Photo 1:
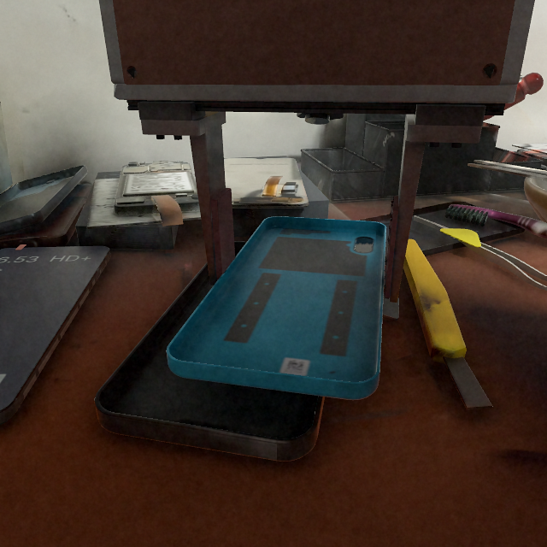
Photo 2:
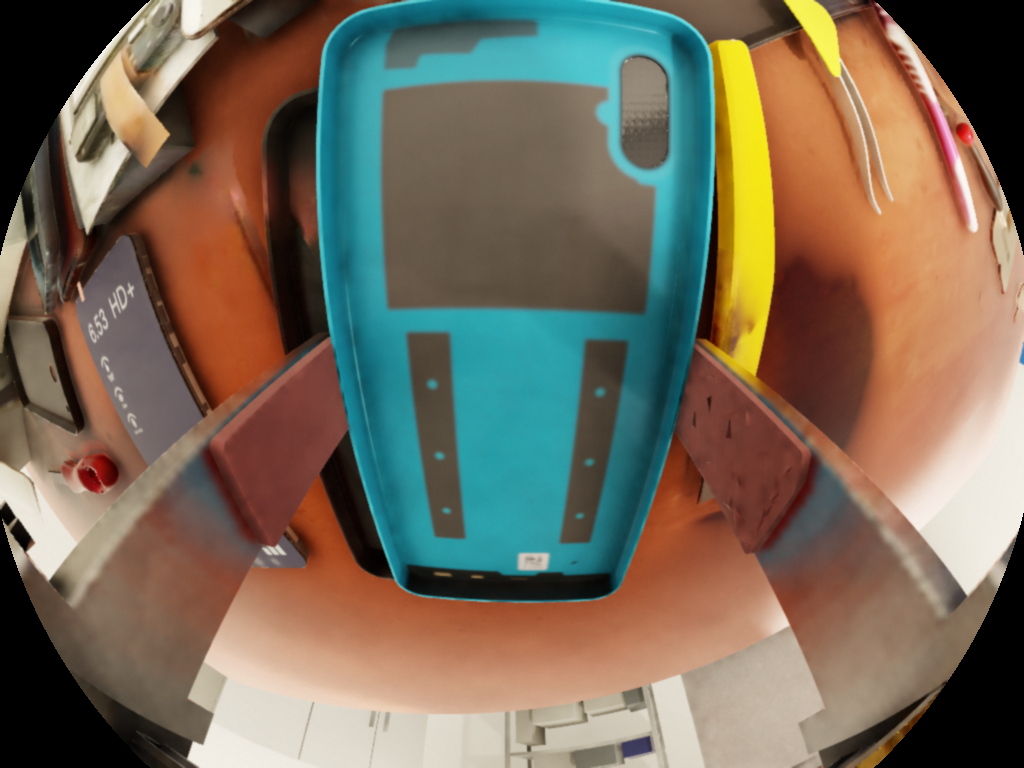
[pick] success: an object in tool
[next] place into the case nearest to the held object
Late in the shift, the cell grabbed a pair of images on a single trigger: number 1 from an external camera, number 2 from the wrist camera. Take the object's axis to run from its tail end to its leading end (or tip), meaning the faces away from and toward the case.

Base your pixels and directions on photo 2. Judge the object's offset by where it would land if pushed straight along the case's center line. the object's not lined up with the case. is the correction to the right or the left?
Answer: to the left

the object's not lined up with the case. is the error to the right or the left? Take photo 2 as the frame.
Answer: to the right

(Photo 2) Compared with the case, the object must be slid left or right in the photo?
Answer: Left

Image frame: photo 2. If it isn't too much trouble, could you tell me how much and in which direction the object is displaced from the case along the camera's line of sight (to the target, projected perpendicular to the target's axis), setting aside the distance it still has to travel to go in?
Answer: 17 mm toward the camera

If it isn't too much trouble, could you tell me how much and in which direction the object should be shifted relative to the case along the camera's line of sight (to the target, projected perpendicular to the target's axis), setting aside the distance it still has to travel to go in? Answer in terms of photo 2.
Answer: 17 mm away from the camera

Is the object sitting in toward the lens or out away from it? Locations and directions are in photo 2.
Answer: in
